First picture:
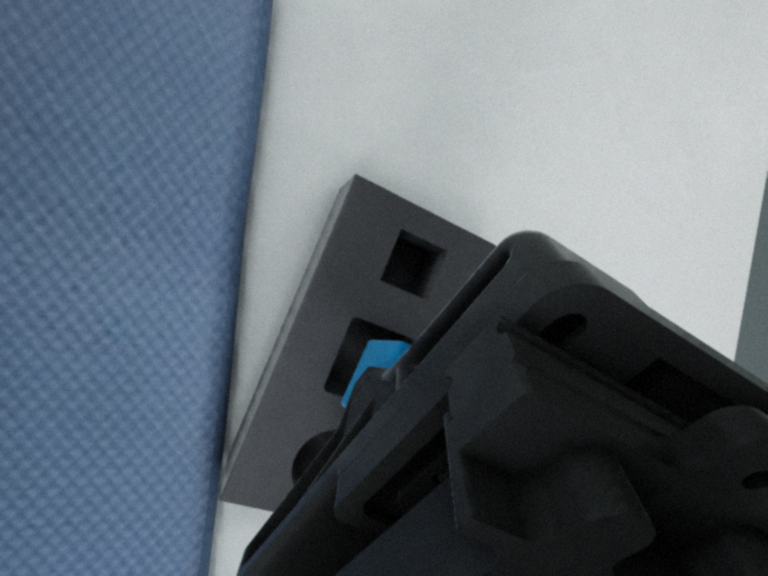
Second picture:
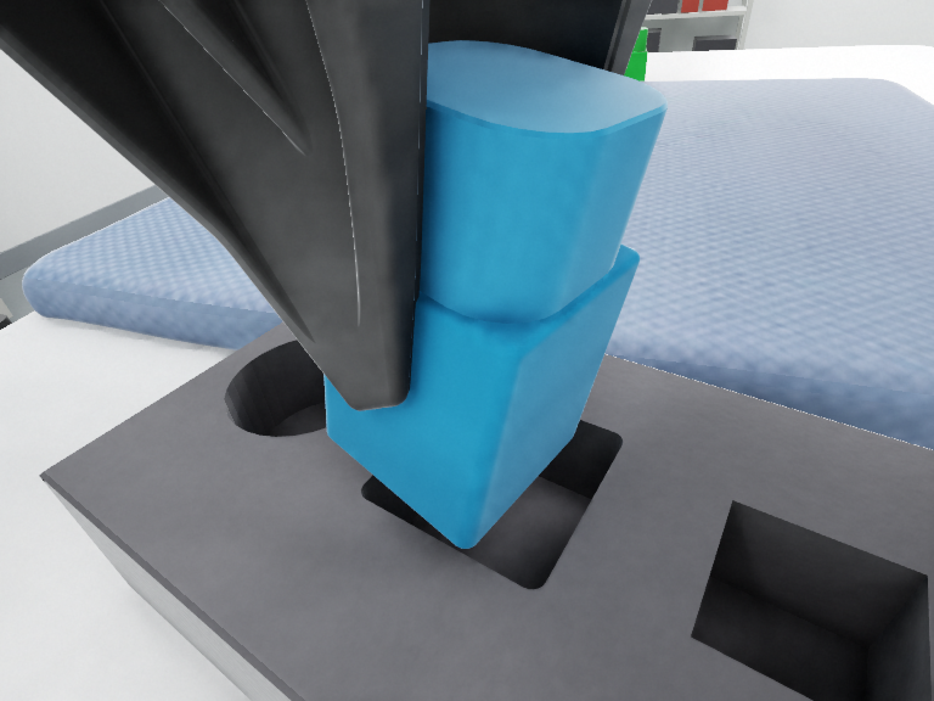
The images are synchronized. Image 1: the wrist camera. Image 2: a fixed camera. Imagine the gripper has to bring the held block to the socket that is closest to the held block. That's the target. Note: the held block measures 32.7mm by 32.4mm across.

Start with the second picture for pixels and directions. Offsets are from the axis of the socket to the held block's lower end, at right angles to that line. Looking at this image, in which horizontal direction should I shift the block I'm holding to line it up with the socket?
To the right.

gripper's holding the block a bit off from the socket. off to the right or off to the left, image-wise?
to the left

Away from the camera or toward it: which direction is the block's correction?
Away from the camera.

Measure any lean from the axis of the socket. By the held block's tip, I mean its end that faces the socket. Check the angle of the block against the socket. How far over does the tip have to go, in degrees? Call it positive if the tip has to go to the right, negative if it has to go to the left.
+11°

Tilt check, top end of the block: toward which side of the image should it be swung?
Left

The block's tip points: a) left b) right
a

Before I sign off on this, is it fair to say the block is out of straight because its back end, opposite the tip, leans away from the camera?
No

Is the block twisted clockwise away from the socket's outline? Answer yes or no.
Yes

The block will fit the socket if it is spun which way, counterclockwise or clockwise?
counterclockwise

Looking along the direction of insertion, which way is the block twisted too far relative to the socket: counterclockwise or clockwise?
clockwise
